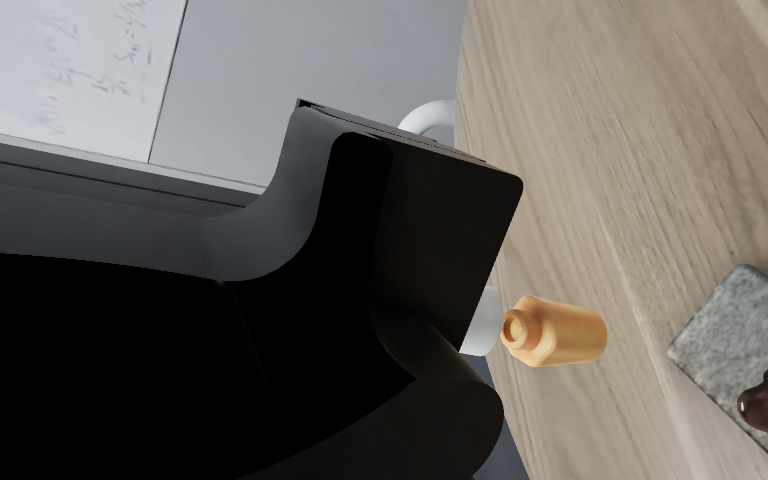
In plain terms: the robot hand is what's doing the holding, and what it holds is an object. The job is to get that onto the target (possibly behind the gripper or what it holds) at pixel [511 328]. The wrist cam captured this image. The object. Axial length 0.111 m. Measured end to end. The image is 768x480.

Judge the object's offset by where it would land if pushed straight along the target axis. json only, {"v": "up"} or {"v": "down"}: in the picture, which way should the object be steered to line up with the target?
{"v": "down"}

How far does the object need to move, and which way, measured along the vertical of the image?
1.4 mm toward the bottom

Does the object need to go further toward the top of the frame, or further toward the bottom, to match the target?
Further toward the bottom

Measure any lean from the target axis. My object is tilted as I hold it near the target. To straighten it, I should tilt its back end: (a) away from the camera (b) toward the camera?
b

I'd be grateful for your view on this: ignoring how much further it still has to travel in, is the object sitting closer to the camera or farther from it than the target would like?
closer

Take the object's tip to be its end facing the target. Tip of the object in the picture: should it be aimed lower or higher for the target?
higher
